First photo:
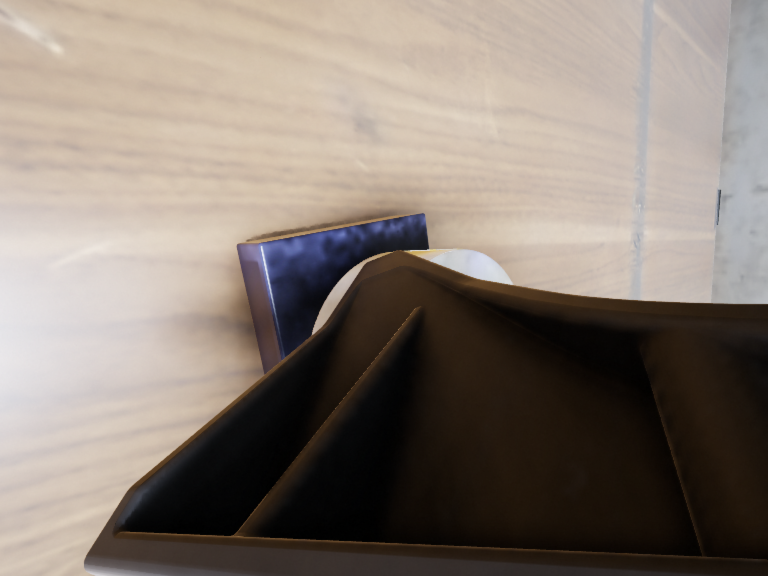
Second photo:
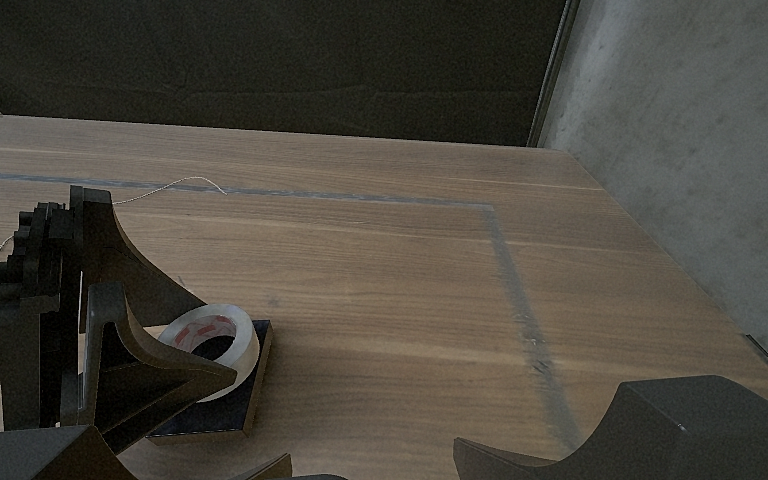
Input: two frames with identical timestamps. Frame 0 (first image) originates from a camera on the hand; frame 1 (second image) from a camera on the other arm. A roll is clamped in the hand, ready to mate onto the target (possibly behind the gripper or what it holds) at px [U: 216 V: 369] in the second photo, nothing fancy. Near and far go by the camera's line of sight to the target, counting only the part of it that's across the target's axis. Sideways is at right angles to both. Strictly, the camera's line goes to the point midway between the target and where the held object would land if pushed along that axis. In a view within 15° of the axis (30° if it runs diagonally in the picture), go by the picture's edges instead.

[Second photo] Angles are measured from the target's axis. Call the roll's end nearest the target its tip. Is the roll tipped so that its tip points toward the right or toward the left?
Its tip points toward the left.
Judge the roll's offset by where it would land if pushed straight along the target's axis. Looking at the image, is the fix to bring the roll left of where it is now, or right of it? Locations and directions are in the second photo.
The fix is to bring it left.
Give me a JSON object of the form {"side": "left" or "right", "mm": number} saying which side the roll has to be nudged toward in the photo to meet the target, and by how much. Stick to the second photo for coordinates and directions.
{"side": "left", "mm": 3}
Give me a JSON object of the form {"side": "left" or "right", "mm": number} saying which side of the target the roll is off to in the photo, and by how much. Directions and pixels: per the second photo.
{"side": "right", "mm": 3}
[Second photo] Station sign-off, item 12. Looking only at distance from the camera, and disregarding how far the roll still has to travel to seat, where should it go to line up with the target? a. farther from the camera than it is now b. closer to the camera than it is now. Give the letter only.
b
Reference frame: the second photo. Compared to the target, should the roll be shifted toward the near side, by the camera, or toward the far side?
Toward the near side, 2 mm.
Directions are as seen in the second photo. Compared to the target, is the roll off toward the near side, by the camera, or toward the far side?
Toward the far side, 2 mm.
